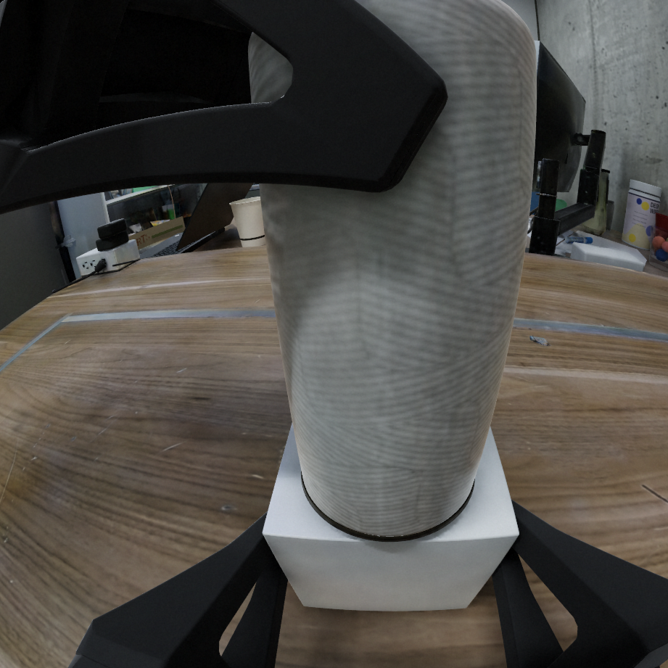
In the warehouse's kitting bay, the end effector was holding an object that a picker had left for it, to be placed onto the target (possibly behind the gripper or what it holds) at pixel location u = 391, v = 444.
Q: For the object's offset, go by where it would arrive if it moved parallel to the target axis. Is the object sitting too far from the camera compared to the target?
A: No
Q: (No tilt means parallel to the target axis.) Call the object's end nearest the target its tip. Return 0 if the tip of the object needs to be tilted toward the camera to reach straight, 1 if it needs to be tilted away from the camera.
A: 1
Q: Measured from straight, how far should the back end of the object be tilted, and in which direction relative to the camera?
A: 3°, toward the camera
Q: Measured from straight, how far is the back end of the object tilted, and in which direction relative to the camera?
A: 3°, away from the camera
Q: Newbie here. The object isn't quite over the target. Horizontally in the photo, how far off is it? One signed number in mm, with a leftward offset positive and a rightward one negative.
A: +0.7 mm
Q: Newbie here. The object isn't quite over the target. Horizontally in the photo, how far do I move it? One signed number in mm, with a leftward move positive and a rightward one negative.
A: -0.7 mm
